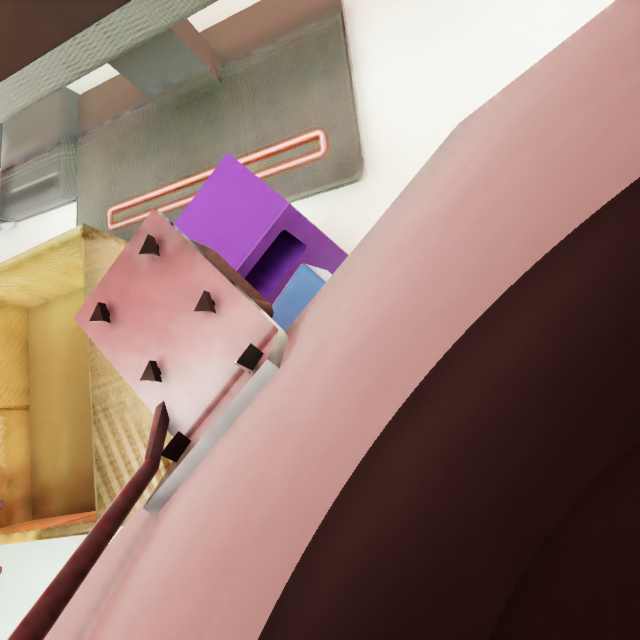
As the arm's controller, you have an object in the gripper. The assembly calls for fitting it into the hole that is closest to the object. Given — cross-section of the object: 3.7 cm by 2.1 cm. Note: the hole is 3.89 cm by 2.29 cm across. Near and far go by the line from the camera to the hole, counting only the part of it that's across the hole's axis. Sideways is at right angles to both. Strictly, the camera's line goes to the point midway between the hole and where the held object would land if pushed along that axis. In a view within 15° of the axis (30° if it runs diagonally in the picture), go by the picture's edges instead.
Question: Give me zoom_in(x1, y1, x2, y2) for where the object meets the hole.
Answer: zoom_in(180, 180, 380, 380)
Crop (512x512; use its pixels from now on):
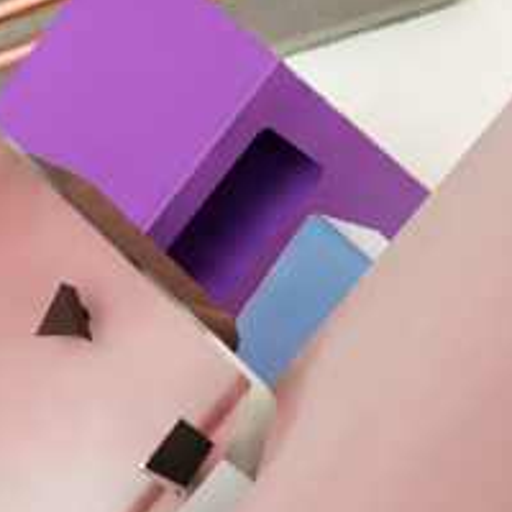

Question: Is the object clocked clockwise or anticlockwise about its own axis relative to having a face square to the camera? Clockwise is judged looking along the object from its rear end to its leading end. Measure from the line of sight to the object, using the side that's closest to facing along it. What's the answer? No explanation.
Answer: Anticlockwise

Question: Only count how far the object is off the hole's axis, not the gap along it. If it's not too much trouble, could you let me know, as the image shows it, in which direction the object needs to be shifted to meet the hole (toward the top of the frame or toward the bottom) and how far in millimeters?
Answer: Toward the top of the frame, 2 mm

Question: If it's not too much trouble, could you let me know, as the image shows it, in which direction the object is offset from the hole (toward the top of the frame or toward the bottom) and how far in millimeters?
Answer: Toward the bottom of the frame, 2 mm

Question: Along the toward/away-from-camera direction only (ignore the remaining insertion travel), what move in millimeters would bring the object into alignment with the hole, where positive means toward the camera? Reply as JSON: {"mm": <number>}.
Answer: {"mm": -2}

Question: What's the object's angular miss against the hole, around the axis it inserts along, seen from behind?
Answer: 8 degrees counterclockwise

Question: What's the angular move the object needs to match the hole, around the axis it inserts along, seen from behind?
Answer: 8 degrees clockwise
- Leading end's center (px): (273, 308)
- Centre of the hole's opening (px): (224, 240)
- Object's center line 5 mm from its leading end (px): (294, 327)
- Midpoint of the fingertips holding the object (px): (385, 420)
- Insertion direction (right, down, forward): [-0.67, -0.63, 0.40]
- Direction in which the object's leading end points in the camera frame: [-0.67, -0.63, 0.40]
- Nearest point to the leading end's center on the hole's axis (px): (288, 301)
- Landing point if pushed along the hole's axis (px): (209, 246)
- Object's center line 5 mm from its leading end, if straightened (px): (294, 327)
